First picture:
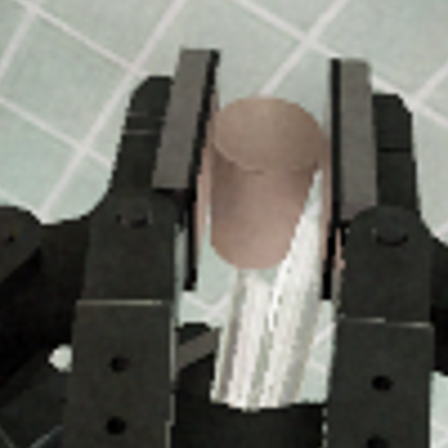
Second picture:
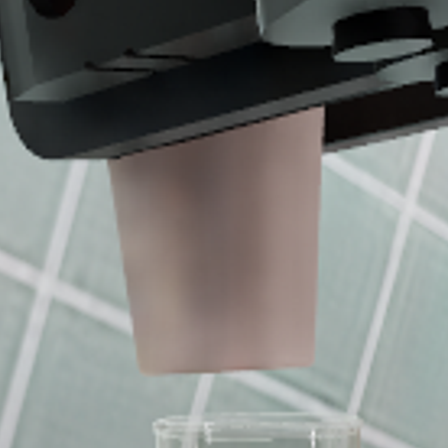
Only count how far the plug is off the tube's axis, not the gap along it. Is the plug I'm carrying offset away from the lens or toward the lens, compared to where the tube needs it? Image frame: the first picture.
It's offset toward the lens.
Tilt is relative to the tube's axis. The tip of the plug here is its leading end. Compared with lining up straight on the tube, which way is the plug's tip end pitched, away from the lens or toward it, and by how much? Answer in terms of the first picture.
Toward the lens, 3°
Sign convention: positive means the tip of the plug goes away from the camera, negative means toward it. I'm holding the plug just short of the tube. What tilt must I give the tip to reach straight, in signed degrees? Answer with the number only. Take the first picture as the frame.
3
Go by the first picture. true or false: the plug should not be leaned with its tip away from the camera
false
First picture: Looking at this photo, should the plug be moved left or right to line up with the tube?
It should be moved right.
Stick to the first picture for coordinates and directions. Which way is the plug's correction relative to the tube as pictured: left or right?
Right
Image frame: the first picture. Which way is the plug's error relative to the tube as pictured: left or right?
Left
